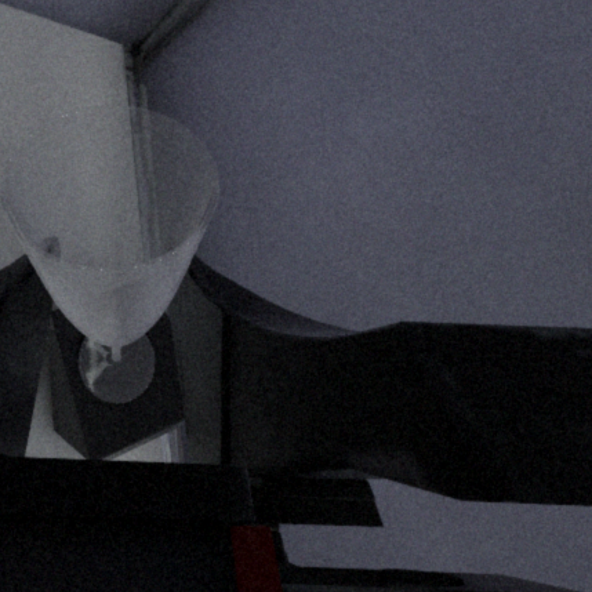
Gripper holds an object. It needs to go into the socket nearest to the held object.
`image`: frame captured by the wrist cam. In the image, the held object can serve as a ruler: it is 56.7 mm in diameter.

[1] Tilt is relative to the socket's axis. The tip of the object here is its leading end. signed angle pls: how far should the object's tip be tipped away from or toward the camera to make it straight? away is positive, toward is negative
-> -3°
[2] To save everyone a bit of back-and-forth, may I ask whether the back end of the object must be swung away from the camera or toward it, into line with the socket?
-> Away
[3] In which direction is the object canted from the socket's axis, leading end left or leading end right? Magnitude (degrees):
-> 0°
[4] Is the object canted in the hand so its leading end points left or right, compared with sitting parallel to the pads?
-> Right
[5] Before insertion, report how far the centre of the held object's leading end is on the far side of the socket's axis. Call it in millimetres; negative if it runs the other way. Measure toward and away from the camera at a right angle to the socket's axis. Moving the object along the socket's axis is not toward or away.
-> -9.0
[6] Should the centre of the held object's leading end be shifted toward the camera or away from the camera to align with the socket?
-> Away
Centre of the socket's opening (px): (114, 348)
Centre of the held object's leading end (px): (116, 359)
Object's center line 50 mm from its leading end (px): (115, 340)
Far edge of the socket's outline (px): (113, 311)
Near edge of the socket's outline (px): (116, 389)
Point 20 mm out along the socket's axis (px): (114, 339)
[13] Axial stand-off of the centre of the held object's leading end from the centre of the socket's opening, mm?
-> Unclear from this far: roughly 0 to 16 mm. A closer look would help.
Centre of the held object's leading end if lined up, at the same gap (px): (114, 346)
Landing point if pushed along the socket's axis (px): (116, 360)
